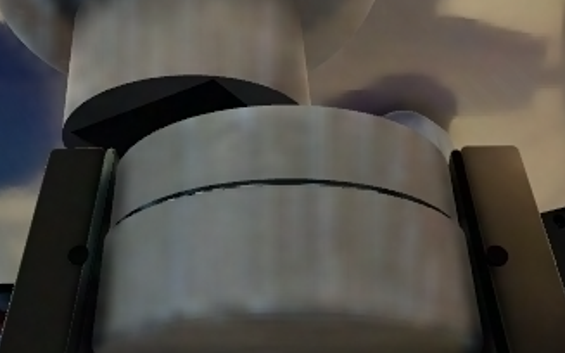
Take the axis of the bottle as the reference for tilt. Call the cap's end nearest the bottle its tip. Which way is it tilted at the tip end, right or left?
right
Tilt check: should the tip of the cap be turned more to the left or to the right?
left
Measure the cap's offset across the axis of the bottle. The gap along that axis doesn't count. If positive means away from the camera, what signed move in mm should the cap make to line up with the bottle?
+2.4 mm
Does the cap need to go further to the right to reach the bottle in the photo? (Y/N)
N
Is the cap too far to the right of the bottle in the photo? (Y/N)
Y
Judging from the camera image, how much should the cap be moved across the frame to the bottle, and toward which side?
10.8 mm toward the left
